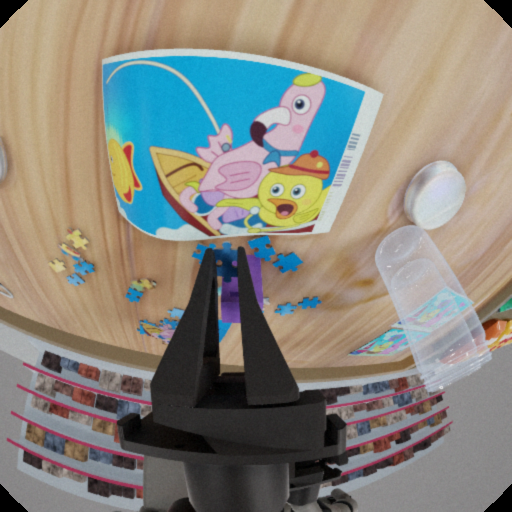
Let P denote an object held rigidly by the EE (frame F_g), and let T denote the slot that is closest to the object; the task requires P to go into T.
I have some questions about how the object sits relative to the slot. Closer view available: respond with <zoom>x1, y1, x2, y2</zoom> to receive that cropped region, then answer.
<zoom>160, 230, 270, 340</zoom>
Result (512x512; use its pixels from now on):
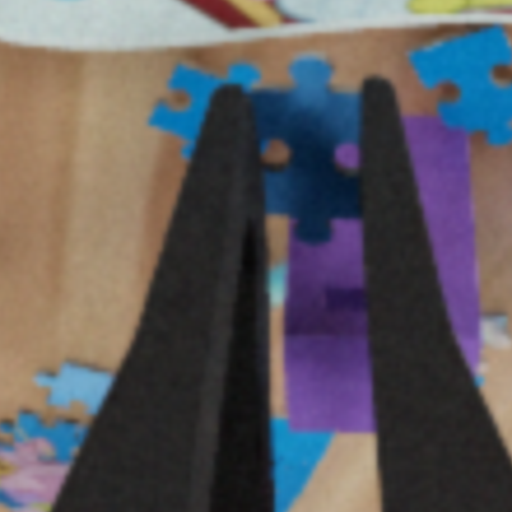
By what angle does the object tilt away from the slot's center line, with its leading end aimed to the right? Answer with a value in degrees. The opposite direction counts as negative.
1
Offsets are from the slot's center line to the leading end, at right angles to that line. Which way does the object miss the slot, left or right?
left
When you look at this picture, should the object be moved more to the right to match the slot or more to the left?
right
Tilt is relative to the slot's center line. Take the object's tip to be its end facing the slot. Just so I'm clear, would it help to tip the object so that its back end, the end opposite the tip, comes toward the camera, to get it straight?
Yes
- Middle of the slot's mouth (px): [383, 299]
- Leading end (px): [314, 240]
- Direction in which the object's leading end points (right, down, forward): [-0.07, 0.80, 0.60]
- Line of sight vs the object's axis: 46°
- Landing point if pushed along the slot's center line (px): [314, 292]
